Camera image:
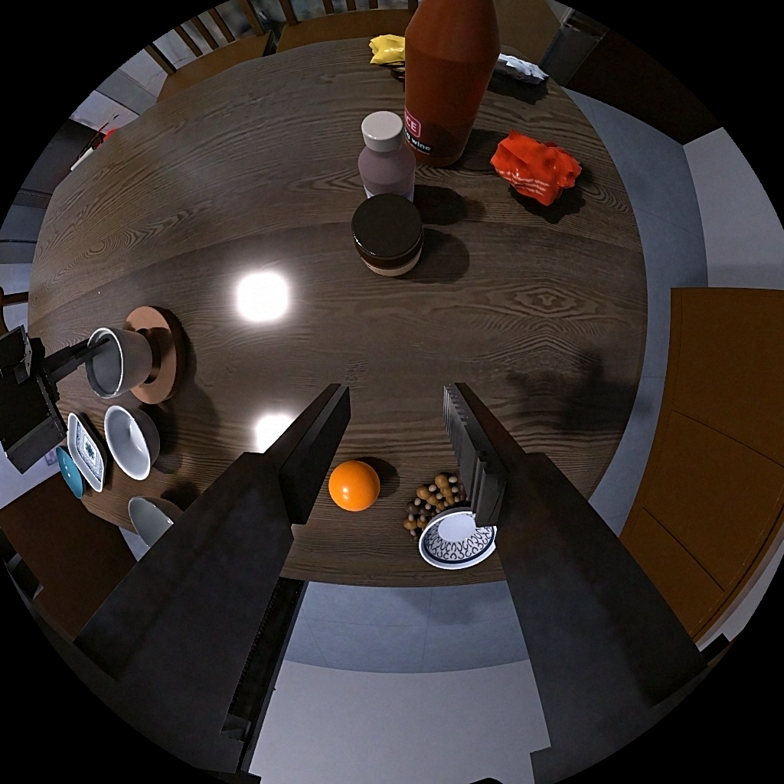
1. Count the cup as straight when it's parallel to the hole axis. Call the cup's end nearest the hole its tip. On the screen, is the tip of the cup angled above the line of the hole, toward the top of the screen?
No

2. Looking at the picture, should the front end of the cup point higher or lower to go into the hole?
higher

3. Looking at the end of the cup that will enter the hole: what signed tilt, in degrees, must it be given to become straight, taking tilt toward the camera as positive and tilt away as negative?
8°

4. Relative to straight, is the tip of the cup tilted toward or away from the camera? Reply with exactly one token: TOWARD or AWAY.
AWAY

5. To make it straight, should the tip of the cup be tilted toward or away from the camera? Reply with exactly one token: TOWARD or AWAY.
TOWARD
